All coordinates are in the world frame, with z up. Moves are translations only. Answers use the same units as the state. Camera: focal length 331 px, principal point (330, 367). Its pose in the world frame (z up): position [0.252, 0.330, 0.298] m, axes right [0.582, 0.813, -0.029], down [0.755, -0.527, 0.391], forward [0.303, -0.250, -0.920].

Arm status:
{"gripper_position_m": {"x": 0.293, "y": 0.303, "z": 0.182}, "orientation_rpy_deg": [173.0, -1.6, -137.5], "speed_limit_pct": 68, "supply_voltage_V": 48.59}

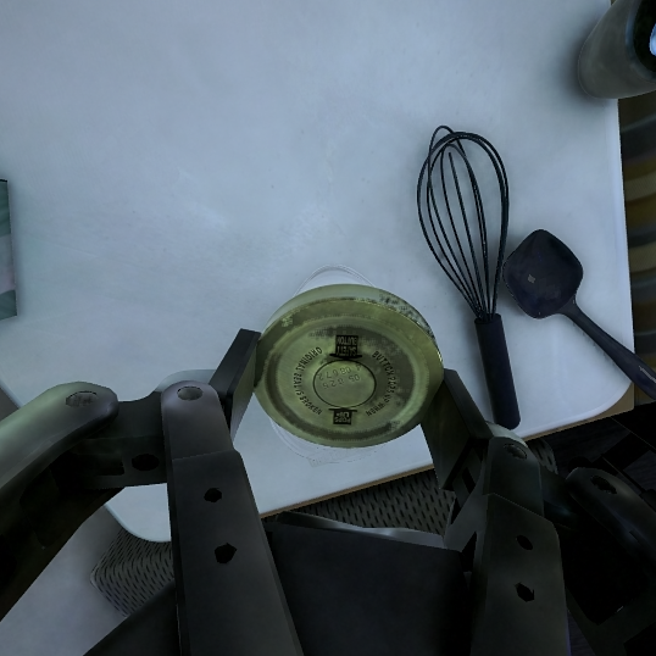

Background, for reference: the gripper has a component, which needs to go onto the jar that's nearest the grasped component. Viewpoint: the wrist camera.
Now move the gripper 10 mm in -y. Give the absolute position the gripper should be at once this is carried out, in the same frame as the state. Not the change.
{"x": 0.293, "y": 0.293, "z": 0.182}
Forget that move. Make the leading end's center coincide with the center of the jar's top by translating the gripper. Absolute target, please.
{"x": 0.311, "y": 0.284, "z": 0.168}
